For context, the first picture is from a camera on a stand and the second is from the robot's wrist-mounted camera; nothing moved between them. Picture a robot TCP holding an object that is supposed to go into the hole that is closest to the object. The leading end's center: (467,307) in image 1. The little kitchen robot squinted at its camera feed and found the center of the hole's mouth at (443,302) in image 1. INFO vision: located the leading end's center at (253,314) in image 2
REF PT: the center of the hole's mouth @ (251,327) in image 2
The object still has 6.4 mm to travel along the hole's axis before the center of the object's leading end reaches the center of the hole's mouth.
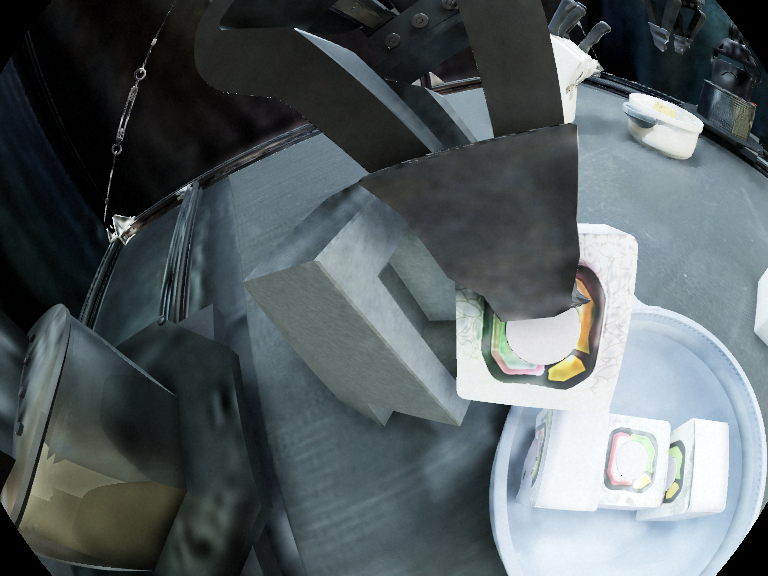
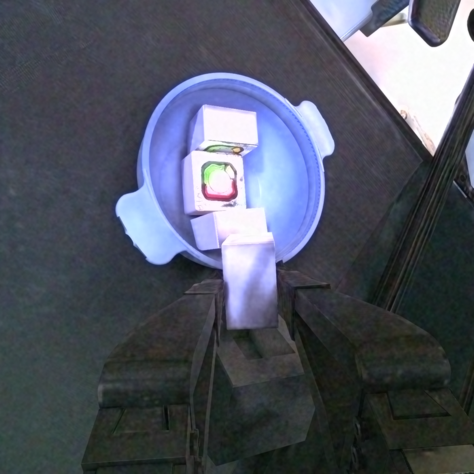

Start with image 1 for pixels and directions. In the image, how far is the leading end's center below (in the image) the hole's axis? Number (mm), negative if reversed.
+1.5
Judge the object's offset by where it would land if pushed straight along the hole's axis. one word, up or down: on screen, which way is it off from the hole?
down
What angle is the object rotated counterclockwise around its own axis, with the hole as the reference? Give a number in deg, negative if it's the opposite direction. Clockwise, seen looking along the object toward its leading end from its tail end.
-28.0
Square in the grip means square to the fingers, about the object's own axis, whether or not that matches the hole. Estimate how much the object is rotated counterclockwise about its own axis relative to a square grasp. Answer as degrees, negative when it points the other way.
-5.9
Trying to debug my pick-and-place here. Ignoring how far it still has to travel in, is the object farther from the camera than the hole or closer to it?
Farther
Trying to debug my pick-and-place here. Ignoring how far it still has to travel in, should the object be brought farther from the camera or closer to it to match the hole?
Closer
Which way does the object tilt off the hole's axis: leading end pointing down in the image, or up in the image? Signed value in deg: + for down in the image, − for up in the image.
-6.1
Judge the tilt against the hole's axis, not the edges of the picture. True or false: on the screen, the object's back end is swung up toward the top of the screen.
False
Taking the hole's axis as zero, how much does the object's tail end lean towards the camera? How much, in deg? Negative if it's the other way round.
-16.9
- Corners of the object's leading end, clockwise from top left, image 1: (451,233), (473,224), (475,355), (456,397)
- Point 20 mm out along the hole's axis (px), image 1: (517,297)
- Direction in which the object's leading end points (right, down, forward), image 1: [-0.88, -0.03, 0.48]
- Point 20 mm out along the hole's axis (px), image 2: (259,291)
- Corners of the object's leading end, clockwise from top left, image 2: (234,302), (275,300), (278,329), (226,331)
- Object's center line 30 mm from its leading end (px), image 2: (250,252)
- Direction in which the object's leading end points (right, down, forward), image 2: [0.06, 0.99, 0.12]
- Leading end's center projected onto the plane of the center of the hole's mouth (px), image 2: (251,325)
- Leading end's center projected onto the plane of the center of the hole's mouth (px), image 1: (445,308)
